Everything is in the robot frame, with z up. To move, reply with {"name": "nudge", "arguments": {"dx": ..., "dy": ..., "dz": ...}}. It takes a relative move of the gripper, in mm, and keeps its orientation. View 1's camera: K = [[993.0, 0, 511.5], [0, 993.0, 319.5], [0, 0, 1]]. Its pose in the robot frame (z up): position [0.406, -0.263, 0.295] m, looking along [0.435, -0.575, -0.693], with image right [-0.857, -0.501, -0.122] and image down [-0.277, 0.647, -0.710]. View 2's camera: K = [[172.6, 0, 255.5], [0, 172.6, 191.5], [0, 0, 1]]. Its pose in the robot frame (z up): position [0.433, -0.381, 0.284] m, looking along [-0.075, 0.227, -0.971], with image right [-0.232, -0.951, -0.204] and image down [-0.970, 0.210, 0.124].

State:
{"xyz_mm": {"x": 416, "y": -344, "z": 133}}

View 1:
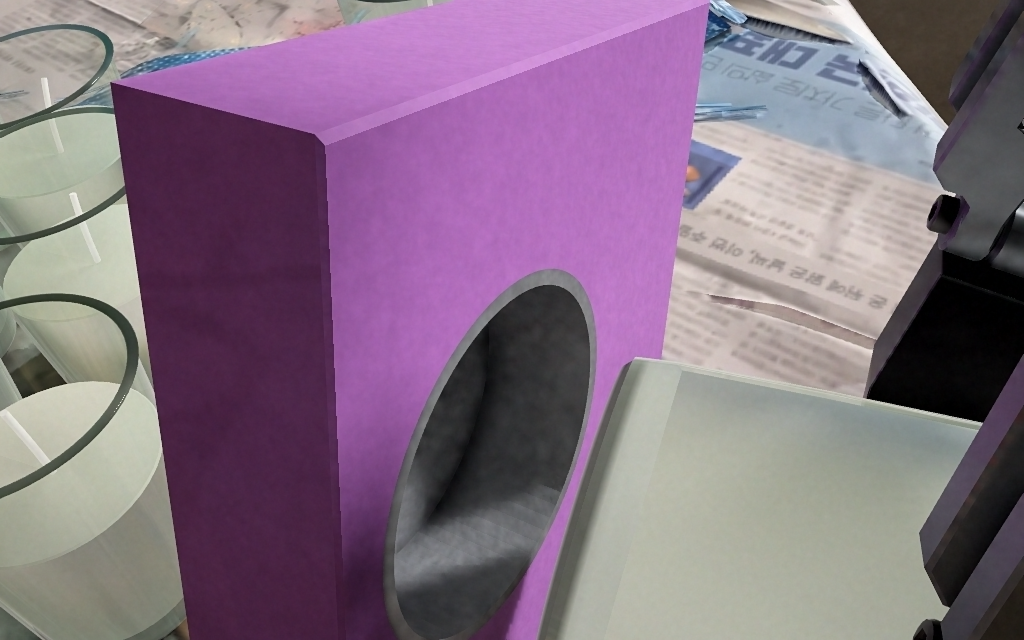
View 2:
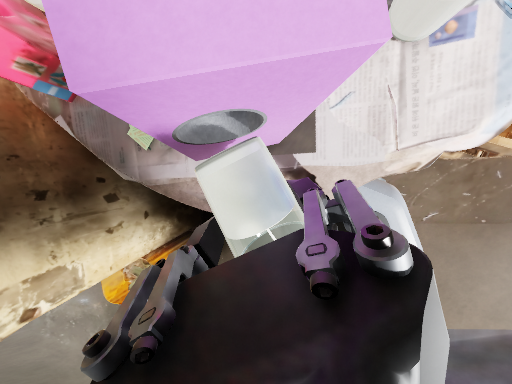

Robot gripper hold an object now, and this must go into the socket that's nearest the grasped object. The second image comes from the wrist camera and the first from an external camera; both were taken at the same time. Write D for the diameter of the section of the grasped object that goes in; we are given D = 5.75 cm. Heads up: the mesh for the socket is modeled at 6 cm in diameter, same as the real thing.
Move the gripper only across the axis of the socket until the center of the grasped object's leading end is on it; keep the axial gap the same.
{"name": "nudge", "arguments": {"dx": 0, "dy": -2, "dz": 3}}
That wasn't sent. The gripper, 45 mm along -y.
{"name": "nudge", "arguments": {"dx": 0, "dy": -45, "dz": 0}}
